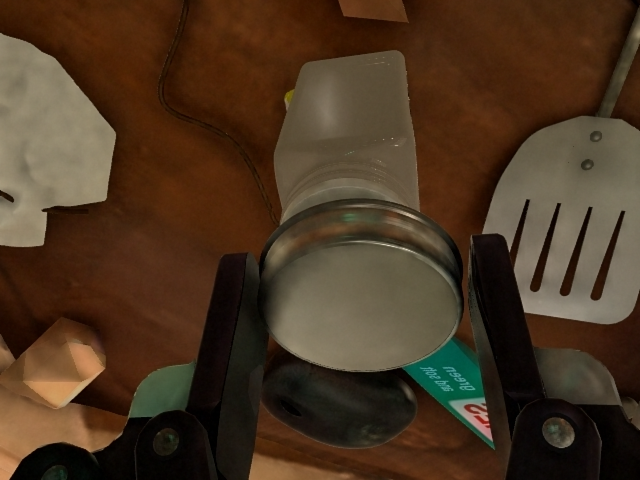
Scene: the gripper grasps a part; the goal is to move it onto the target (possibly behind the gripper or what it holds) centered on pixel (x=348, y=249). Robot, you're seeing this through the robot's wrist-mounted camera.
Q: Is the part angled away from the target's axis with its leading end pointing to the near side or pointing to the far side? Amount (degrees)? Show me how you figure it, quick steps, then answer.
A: If it were straight, the part would be seen about 39° from end-on
It's seen about 47° from end-on
Its tail end leans 47 - 39 = 8° to the far side, so its leading end points to the near side
Final answer: near side, 8°
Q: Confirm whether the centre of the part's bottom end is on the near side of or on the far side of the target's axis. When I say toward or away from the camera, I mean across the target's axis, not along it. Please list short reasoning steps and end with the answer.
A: Leading end at (359, 275), target at (348, 249)
Gap along the axis ≈ 28.0 mm
Pushed straight on, it lands at (360, 207)
Its miss has a component of 41.7 px to the near side
Scale that way ≈ 3.09 px/mm
Offset = 41.7 / 3.09 = 13.5 mm
Final answer: near side
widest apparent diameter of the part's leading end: 203 px
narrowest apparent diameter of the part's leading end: 141 px
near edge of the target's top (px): (349, 187)
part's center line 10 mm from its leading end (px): (359, 310)
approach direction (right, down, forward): [0.07, -0.58, 0.81]
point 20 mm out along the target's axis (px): (345, 297)
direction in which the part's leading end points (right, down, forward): [0.06, -0.68, 0.73]
